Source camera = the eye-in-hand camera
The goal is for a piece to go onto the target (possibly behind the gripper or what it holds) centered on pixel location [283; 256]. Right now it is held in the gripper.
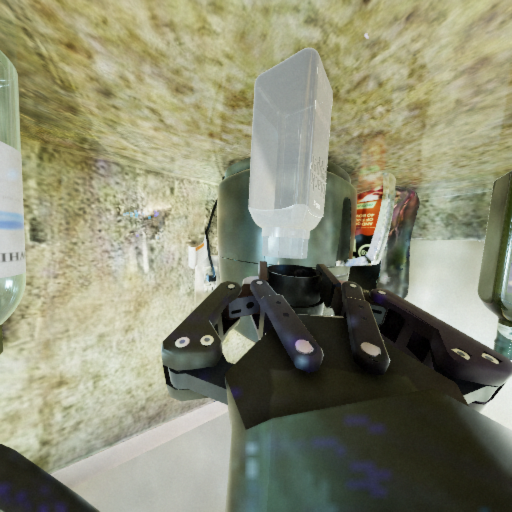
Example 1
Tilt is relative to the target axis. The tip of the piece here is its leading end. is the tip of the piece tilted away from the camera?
no
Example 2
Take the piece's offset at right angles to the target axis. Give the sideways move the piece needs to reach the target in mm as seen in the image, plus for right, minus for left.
-9 mm
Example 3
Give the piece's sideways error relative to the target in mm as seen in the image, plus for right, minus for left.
+9 mm
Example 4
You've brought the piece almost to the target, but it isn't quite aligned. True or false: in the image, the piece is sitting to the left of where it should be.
False
